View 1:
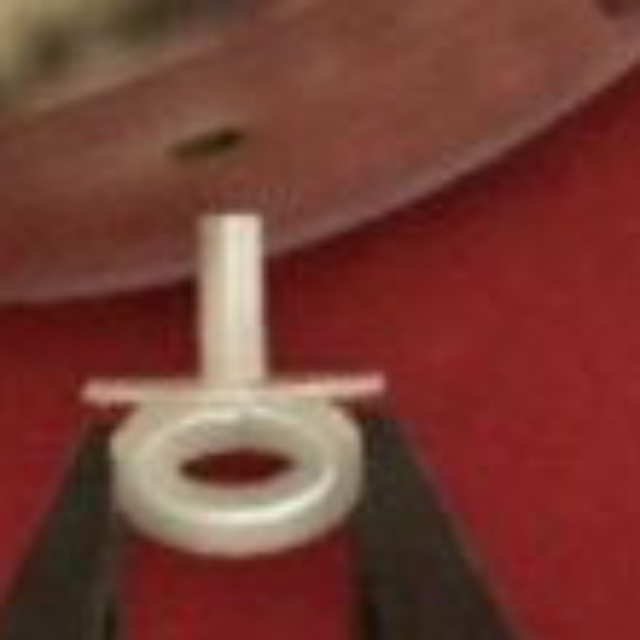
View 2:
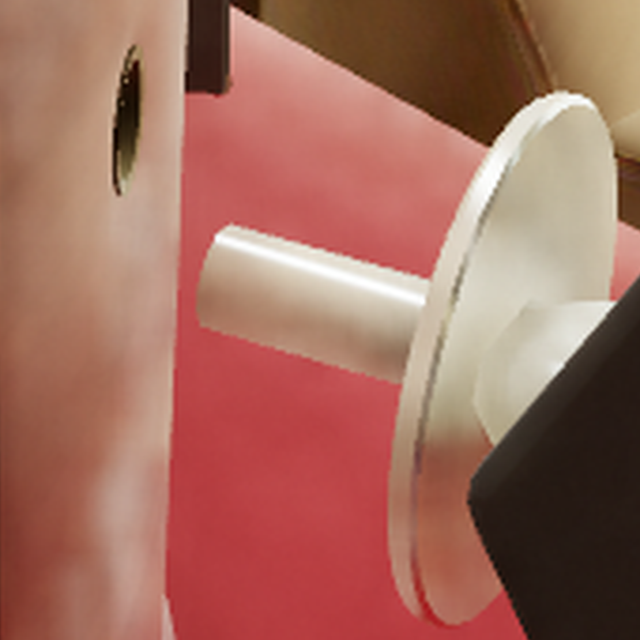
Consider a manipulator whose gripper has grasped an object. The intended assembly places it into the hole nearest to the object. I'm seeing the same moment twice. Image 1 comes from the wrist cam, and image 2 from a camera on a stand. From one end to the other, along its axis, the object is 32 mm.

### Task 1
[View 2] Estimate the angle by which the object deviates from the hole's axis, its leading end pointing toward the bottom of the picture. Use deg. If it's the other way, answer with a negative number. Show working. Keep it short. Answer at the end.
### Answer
Leading end at [219, 276]
10 mm back along its center line: [397, 327]
If it were straight, that would be at [412, 297]
The difference has a component of 30.3 px toward the bottom of the picture
At about 19.79 px/mm, that's 30.3 / 19.79 = 1.5 mm
Its tail end leans asin(1.5 / 10) = 9° that way, so its leading end points toward the top of the picture
=> -9
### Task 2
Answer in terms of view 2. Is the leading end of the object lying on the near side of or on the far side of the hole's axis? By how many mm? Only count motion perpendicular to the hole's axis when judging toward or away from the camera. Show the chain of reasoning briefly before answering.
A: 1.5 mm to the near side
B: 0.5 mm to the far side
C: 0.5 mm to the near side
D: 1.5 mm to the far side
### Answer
View 2: leading end at [219, 276], hole at [133, 121]
View 1: leading end at [228, 217], hole at [209, 148]
Let g be the gap along the axis, d the offset away from view 2's camera, and s the offset downward in view 2
s ≈ 7.5 mm
In view 2 it looks 5.2 mm out along the axis: 0.99 g + 0.15 d = 5.2
In view 1 it looks -0.3 mm across the axis (right is positive): 0.97 d - 0.24 s = -0.3
Solving: g = 5.0 mm, d = 1.5 mm
=> D
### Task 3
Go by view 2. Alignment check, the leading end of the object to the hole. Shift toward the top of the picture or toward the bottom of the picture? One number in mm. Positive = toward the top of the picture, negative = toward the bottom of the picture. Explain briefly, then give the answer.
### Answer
Leading end at [219, 276], hole at [133, 121]
Gap along the axis ≈ 5.1 mm
Pushed straight in, it lands at [123, 266]
Its miss has a component of 145.5 px toward the bottom of the picture
Scale that way ≈ 19.36 px/mm
Offset = 145.5 / 19.36 = 7.5 mm
=> 7.5
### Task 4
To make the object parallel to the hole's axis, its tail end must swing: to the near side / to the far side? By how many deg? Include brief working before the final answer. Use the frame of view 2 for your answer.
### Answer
If it were straight, the object would be seen about 83° from end-on
It's seen about 69° from end-on
Its tail end leans 83 - 69 = 14° to the near side, so its leading end points to the far side
=> 14° to the far side
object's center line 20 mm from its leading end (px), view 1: [235, 431]
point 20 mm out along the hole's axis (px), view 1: [279, 363]
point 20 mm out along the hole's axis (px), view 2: [521, 160]
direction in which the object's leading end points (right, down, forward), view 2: [-0.87, -0.20, 0.44]
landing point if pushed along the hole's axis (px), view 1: [212, 167]
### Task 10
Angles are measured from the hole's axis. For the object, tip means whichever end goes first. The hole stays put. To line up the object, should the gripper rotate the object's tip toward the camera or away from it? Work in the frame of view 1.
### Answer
Rotate the tip 5° away from the camera.
